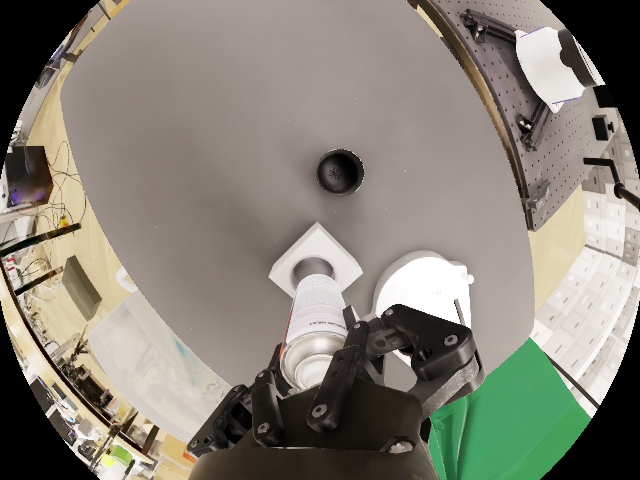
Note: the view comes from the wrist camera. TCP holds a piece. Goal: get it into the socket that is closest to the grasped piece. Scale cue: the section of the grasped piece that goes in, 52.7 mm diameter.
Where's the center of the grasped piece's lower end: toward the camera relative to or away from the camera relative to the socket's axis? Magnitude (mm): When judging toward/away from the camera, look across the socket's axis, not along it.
Away, 17.2 mm

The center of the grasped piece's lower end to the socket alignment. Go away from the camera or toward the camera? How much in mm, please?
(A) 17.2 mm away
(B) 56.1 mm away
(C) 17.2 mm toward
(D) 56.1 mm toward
C

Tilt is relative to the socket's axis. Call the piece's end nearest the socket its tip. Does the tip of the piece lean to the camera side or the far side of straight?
It leans to the far side, by 9°.

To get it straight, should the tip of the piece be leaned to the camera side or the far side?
Lean it 9° to the camera side.

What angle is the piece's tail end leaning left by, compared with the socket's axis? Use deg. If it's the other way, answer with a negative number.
+1

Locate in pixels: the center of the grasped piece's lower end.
(317, 294)

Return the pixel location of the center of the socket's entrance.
(313, 277)

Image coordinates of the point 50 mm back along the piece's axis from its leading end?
(318, 310)

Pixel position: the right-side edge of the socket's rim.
(335, 276)

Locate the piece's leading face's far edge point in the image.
(318, 314)

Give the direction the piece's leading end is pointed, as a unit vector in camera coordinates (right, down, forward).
[-0.02, -0.09, 1.00]

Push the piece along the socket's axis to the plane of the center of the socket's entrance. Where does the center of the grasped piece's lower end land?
(317, 290)
